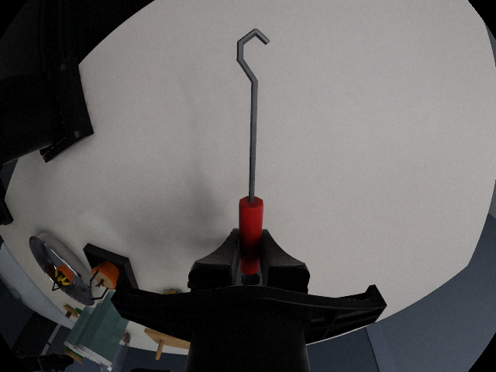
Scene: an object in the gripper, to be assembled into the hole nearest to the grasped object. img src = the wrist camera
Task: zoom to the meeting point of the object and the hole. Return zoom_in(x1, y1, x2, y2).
zoom_in(190, 210, 290, 310)
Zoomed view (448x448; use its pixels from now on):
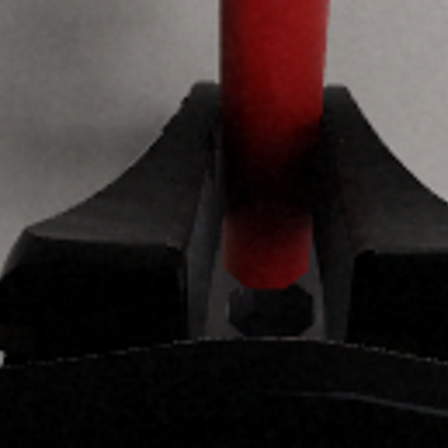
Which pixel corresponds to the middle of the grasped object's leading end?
(265, 259)
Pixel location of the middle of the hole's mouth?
(270, 309)
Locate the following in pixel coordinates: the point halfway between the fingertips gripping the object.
(269, 134)
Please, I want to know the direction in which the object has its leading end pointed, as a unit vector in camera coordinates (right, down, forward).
[-0.02, 0.90, 0.44]
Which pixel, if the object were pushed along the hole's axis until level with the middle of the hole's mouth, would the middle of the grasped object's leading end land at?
(261, 317)
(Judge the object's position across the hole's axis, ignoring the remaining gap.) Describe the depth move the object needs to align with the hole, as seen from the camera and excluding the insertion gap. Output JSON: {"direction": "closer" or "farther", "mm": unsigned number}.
{"direction": "farther", "mm": 2.7}
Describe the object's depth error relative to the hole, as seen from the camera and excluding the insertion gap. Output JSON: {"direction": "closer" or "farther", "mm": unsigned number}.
{"direction": "closer", "mm": 2.7}
